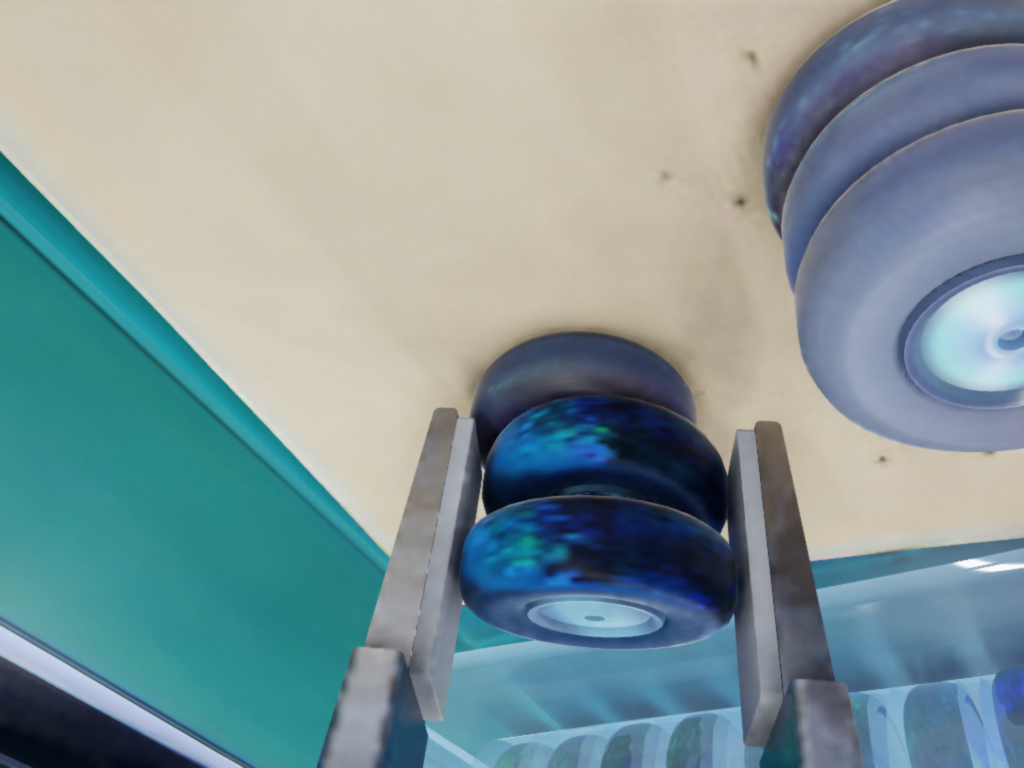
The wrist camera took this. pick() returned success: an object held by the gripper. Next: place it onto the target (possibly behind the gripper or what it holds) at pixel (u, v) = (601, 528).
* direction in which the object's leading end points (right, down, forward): [0.09, -0.87, 0.48]
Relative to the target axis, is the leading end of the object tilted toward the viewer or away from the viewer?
toward
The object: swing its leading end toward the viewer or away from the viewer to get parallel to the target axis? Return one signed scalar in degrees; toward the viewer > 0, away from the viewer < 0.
-14
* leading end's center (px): [598, 536]
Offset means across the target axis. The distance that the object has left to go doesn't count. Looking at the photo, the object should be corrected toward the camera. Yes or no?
No
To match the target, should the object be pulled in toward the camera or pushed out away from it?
Pushed out
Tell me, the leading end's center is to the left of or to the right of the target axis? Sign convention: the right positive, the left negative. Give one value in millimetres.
-0.4
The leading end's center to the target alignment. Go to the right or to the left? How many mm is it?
right, 0.4 mm
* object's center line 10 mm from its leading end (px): [595, 596]
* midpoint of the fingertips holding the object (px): [602, 452]
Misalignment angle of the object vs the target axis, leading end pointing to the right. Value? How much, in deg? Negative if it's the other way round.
-1
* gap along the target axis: 6.9 mm
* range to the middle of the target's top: 16.0 cm
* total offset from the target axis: 7.6 mm
